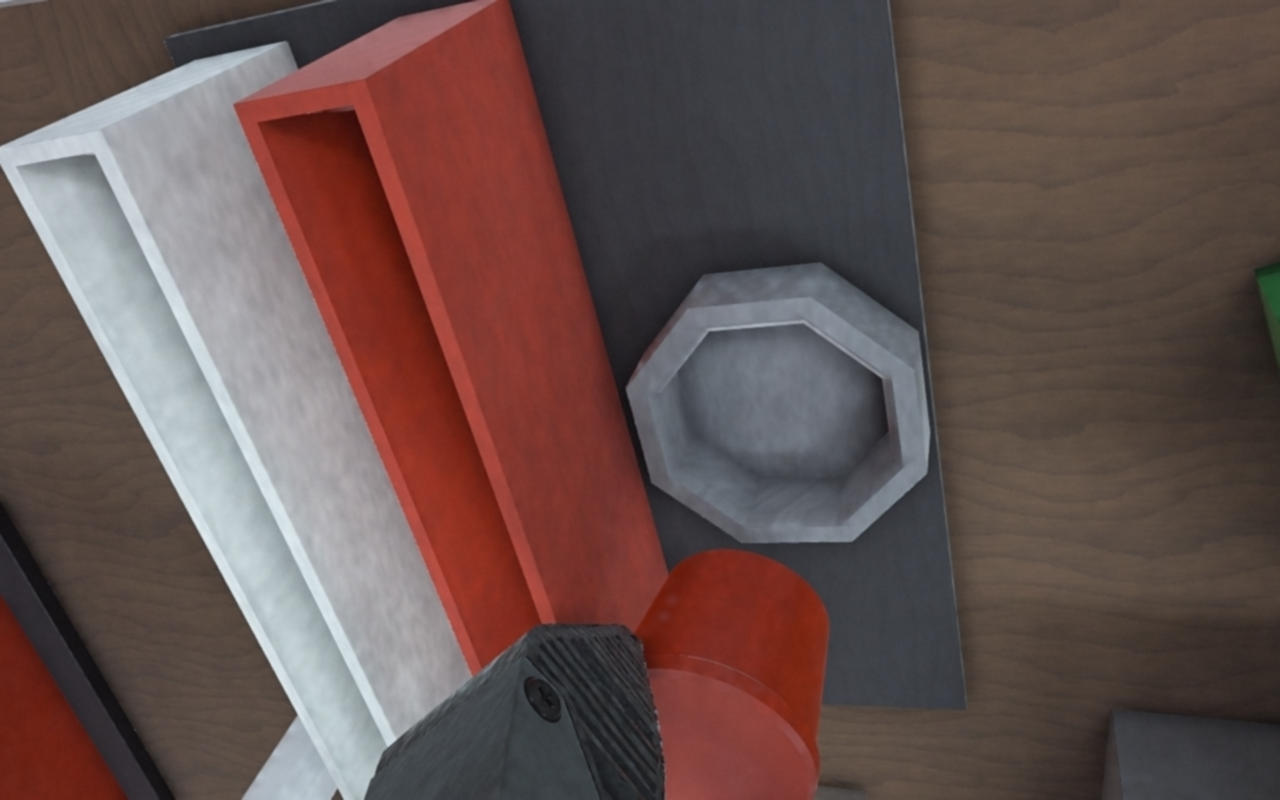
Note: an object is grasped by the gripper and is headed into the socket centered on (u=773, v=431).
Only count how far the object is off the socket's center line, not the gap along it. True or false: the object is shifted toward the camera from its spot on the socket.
False
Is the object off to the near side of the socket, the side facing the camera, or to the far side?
far
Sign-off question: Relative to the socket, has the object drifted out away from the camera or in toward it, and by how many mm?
Out away from the camera, 29.5 mm
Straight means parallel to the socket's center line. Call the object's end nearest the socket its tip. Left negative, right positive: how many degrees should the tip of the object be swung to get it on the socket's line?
-3°
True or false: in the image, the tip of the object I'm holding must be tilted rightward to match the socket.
False
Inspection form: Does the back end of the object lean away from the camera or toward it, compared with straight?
The back end leans 3° away from the camera.
